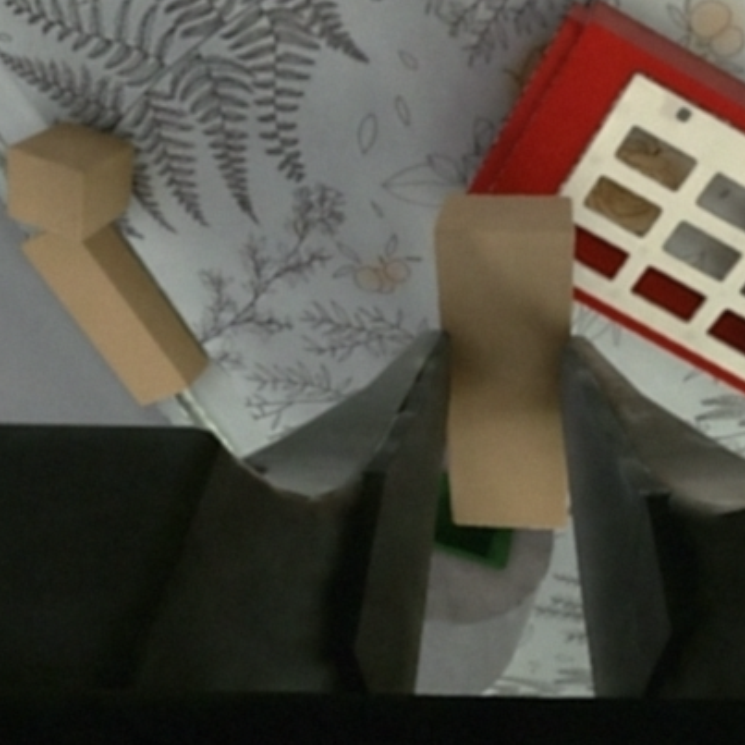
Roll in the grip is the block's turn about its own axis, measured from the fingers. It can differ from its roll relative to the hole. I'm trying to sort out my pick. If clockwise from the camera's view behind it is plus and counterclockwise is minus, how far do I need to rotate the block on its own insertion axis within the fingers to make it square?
-4°
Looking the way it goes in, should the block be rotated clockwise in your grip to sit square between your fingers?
No
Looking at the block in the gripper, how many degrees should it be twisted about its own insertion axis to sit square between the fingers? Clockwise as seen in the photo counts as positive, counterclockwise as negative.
-4°
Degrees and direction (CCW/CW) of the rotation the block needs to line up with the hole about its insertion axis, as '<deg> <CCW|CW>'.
5 CW
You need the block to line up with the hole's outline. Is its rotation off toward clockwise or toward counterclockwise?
It's off toward counterclockwise.
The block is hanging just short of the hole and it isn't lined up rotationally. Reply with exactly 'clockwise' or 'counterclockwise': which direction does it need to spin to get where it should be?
clockwise
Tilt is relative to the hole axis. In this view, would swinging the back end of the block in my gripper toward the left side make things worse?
Yes
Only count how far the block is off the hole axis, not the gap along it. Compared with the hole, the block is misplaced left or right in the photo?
Right
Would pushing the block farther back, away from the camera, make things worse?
No
